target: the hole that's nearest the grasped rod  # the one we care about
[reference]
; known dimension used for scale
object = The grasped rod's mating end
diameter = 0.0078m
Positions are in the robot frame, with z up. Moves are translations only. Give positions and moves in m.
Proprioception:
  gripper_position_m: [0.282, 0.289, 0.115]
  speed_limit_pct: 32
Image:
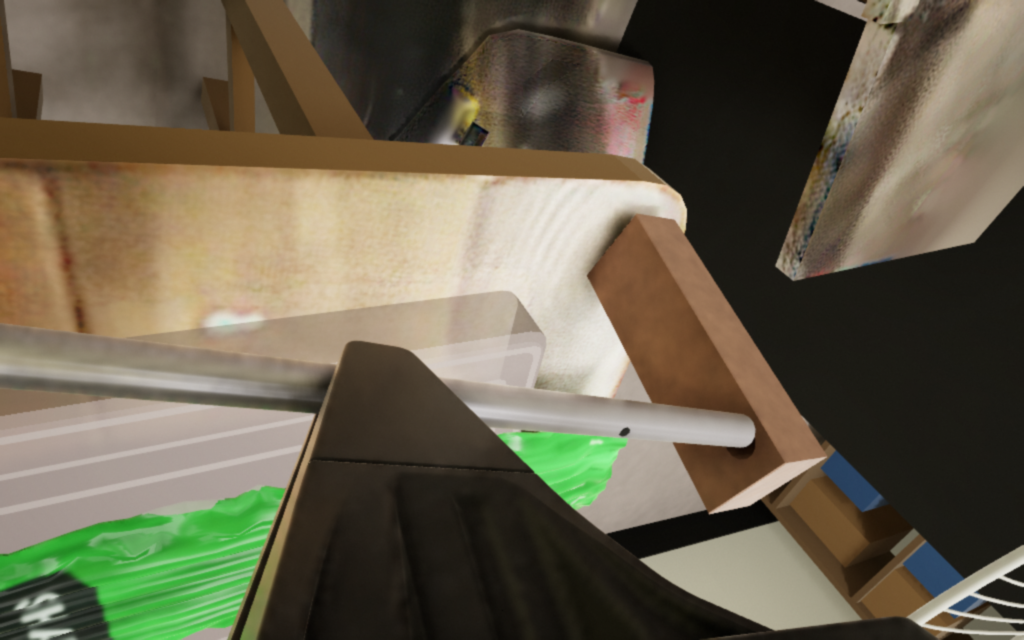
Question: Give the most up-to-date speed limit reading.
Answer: 32%
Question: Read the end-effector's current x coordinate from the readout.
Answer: 0.282 m
